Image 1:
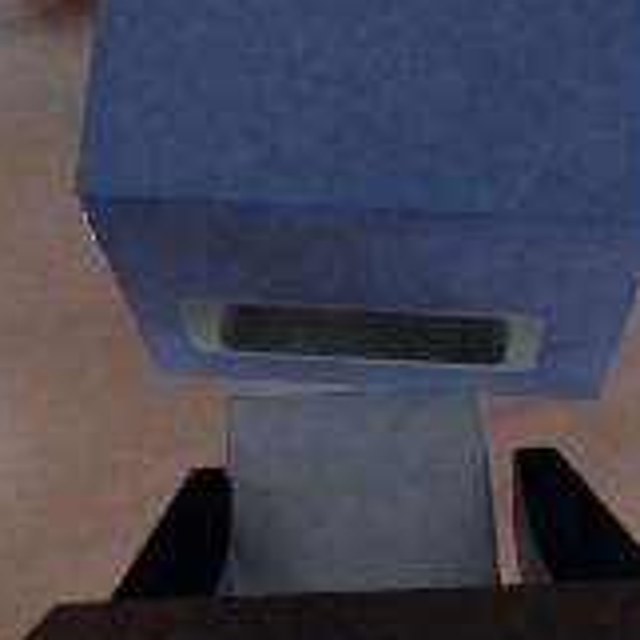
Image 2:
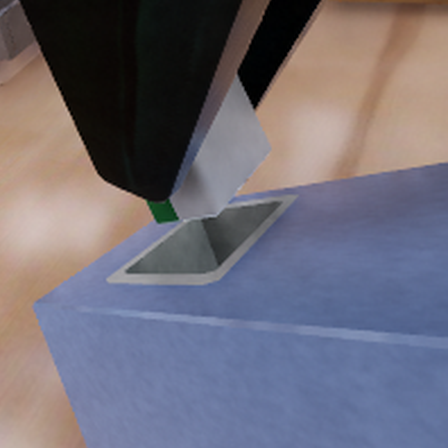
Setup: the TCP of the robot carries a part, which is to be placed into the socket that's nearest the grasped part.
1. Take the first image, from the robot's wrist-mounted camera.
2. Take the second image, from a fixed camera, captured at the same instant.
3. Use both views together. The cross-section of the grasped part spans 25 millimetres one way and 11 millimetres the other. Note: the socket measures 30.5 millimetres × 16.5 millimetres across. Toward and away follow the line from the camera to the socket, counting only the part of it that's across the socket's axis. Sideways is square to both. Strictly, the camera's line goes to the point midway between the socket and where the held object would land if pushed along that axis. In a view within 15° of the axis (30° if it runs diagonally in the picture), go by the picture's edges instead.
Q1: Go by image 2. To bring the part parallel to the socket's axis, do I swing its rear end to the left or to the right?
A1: Right
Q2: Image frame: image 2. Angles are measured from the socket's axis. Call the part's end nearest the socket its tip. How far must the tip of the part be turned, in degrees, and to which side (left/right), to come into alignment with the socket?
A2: 5 degrees, left
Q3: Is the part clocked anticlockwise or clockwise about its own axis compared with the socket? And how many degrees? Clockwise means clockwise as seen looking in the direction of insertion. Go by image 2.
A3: 0 deg
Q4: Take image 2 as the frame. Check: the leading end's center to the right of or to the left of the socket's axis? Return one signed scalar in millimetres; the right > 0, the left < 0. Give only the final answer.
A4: 5
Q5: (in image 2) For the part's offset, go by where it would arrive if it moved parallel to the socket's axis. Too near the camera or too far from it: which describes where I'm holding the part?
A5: Too near the camera.
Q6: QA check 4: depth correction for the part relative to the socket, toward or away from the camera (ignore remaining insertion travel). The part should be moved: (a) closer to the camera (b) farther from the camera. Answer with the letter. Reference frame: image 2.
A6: b
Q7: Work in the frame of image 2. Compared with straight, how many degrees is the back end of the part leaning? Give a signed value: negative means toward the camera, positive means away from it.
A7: -5°
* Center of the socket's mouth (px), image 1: [360, 335]
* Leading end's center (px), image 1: [353, 399]
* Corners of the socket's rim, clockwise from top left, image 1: [206, 302], [513, 319], [503, 366], [222, 350]
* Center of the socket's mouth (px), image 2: [205, 235]
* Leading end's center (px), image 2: [218, 188]
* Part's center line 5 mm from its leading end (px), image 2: [205, 161]
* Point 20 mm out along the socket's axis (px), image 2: [166, 131]
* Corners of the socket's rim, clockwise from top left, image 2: [119, 274], [201, 211], [285, 200], [212, 274]
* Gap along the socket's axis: 8 mm
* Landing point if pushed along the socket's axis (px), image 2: [235, 233]
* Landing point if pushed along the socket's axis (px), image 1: [357, 320]
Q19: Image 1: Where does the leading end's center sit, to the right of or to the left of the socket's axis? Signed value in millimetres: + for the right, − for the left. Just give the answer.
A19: 0
